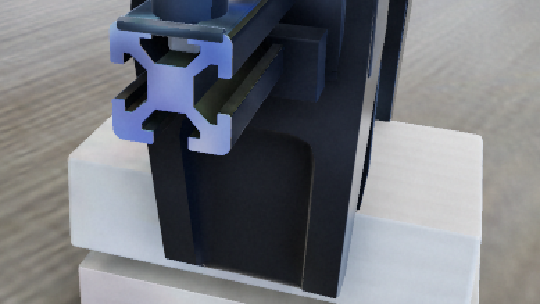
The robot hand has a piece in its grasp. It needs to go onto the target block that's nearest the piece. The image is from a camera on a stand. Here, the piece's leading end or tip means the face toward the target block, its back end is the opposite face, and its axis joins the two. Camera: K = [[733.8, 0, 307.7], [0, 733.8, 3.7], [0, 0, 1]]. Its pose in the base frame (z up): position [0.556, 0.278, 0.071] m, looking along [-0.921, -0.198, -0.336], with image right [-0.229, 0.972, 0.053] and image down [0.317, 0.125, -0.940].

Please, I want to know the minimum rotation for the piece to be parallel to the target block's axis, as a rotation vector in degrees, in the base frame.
[1, 1, 0]

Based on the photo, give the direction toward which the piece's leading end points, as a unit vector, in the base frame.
[0.02, -0.01, -1.00]

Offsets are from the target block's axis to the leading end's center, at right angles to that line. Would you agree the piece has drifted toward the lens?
No

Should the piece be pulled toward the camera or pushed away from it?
pulled

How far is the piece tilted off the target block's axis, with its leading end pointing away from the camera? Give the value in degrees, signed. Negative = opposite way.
-1

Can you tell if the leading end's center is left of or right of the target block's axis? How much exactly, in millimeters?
left, 2 mm

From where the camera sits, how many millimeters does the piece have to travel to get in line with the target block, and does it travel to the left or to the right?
2 mm, to the right

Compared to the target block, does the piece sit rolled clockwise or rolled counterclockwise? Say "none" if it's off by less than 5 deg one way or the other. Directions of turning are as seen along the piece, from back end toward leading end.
none

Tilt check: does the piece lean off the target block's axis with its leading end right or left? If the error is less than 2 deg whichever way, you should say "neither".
neither

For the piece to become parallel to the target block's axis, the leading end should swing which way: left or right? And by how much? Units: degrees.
right, 1 deg

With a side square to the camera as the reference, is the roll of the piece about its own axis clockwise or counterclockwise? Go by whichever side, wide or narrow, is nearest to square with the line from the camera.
clockwise
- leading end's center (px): (281, 230)
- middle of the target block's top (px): (290, 244)
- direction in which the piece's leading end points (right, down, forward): [-0.07, 0.95, 0.32]
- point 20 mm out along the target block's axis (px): (296, 135)
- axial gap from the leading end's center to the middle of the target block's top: 2 mm
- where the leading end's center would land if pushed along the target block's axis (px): (281, 239)
